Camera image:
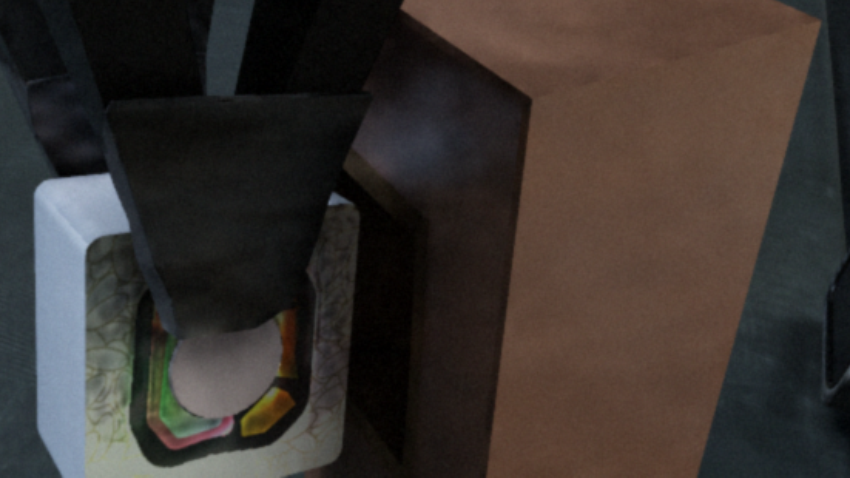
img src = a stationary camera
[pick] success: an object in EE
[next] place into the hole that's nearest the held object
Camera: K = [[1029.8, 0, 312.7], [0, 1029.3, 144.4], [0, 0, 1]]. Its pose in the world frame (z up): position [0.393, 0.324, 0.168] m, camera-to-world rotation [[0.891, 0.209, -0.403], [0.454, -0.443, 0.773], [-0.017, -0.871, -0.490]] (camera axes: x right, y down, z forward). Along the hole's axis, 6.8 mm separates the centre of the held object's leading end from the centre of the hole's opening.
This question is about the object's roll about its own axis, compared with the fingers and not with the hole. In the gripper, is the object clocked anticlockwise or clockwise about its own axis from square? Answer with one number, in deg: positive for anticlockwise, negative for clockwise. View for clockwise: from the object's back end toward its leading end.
-3

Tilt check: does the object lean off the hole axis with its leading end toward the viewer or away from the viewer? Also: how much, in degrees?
away, 8°

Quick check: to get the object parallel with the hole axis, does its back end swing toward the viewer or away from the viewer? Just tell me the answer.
away

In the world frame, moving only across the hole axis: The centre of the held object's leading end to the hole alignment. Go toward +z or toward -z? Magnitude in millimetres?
-z, 1.2 mm

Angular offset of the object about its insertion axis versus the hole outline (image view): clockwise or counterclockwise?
counterclockwise

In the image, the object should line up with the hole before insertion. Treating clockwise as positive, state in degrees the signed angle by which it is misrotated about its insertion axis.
-11°

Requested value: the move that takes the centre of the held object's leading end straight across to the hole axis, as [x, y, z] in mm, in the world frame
[3.0, -2.1, -1.2]

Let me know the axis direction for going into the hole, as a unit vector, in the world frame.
[0.59, 0.81, 0.00]

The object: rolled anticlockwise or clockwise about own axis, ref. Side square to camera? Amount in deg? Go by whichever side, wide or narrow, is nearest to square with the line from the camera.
clockwise, 28°

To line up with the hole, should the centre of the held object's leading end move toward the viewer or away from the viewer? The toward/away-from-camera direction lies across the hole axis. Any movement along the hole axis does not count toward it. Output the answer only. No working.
toward

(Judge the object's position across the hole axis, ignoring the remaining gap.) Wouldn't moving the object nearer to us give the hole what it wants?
Yes

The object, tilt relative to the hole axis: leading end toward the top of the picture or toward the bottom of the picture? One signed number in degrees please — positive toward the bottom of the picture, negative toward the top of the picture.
7

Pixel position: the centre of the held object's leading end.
[311, 304]

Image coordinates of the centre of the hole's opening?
[364, 310]

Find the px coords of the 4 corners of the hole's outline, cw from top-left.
[326, 151], [417, 241], [403, 468], [325, 363]

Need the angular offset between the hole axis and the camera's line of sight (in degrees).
67°

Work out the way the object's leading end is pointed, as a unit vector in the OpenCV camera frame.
[0.87, -0.09, 0.49]

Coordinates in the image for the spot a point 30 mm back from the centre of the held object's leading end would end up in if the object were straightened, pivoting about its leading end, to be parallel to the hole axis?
[111, 370]

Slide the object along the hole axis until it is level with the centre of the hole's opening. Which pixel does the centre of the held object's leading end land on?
[352, 290]
